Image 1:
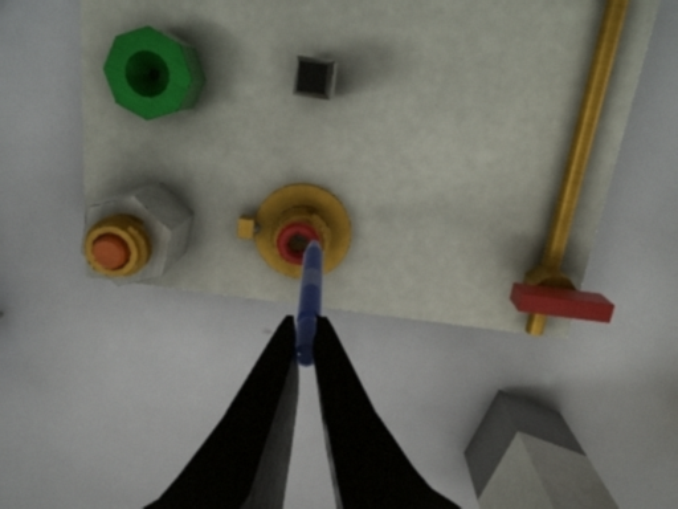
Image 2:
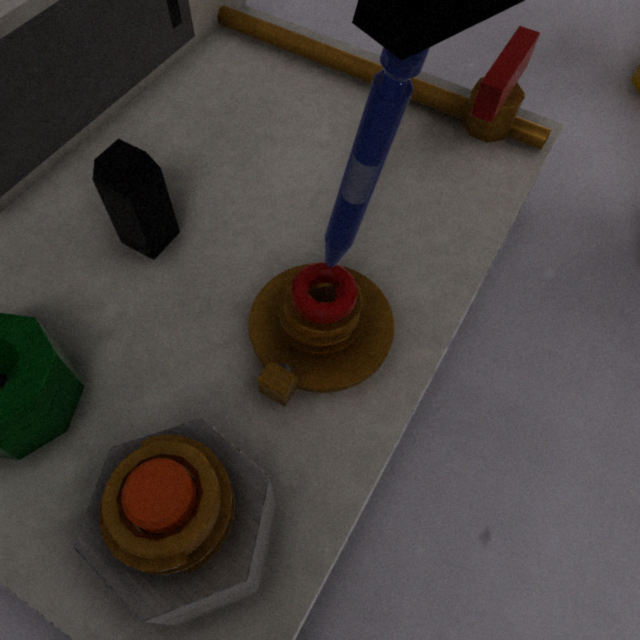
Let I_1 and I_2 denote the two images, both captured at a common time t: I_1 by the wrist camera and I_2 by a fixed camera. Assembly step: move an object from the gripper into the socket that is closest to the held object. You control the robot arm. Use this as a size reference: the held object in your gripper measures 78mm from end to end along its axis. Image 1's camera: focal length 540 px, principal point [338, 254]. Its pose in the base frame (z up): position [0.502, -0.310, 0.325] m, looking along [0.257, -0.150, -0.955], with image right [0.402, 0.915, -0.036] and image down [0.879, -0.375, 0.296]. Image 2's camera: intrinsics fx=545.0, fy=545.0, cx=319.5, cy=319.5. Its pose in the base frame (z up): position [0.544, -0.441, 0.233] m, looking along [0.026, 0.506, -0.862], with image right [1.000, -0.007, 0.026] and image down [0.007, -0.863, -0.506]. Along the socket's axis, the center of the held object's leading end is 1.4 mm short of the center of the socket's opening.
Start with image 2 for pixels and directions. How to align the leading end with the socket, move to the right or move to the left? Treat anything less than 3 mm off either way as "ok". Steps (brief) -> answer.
Leading end at [330, 262], socket at [324, 286]
Gap along the axis ≈ 1.4 mm
Pushed straight in, it lands at [330, 265]
Its miss has a component of 4.5 px to the right
Scale that way ≈ 3.64 px/mm
Offset = 4.5 / 3.64 = 1.2 mm
Answer: ok
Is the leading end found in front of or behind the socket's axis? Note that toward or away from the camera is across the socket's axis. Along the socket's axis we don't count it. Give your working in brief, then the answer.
Image 2: leading end at [330, 262], socket at [324, 286]
Image 1: leading end at [314, 243], socket at [297, 245]
Let g be the gap along the axis, d the offset away from image 2's camera, and s the offset to the right in image 2
s ≈ 1.2 mm
In image 2 it looks 6.6 mm out along the axis: 0.56 g + 0.83 d - 0.01 s = 6.6
In image 1 it looks -3.2 mm out along the axis: 0.3 g - 0.63 d + 0.72 s = -3.2
Solving: g = 1.3 mm, d = 7.1 mm
Answer: behind
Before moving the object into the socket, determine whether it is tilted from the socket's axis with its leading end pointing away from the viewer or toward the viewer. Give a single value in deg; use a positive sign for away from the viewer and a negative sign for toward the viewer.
0
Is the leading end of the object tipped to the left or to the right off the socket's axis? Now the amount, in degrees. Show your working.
Leading end at [330, 262]
50 mm back along its center line: [381, 117]
If it were straight, that would be at [341, 110]
The difference has a component of 40.5 px to the right
At about 5.08 px/mm, that's 40.5 / 5.08 = 8.0 mm
Its back end leans asin(8.0 / 50) = 9° that way, so its leading end points to the left
Answer: 9° left
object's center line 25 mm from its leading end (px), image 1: [312, 271]
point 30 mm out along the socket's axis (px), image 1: [288, 268]
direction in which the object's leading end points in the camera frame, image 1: [-0.01, -0.44, 0.90]
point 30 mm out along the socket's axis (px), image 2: [329, 211]
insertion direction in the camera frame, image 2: [-0.03, 0.51, 0.86]
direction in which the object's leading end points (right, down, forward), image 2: [-0.18, 0.48, 0.86]
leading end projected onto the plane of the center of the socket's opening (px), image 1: [314, 242]
